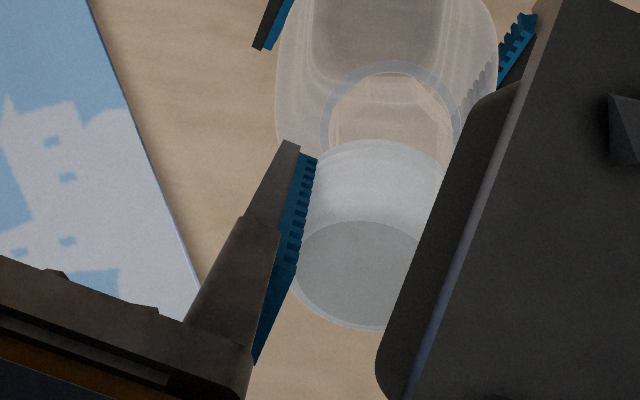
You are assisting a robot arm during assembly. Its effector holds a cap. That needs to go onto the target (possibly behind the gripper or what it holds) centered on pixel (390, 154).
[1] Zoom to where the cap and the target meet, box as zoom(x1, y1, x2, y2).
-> zoom(260, 80, 540, 360)
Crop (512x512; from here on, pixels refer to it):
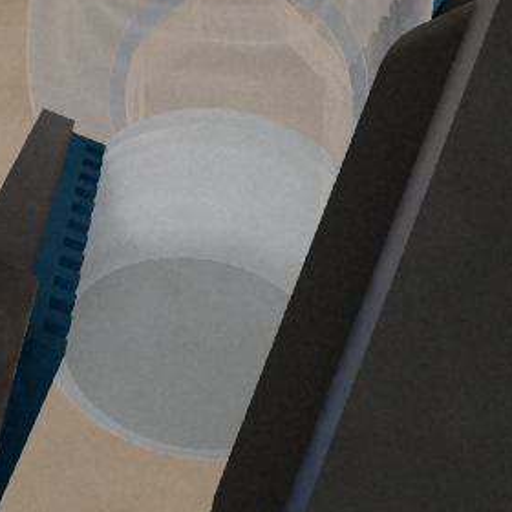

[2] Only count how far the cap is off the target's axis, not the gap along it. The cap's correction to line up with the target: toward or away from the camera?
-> Toward

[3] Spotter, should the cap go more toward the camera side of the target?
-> Yes

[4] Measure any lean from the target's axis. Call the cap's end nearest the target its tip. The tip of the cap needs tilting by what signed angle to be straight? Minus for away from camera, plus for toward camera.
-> -17°

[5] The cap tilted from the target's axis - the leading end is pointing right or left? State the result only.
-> Right

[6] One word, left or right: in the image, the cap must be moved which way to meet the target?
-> right
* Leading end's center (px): (218, 220)
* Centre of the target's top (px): (239, 136)
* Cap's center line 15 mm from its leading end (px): (202, 312)
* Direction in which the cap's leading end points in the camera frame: [0.17, -0.62, 0.76]
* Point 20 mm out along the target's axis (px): (245, 197)
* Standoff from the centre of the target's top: 10 mm
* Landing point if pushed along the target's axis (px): (216, 187)
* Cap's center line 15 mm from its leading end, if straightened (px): (221, 274)
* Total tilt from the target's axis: 19°
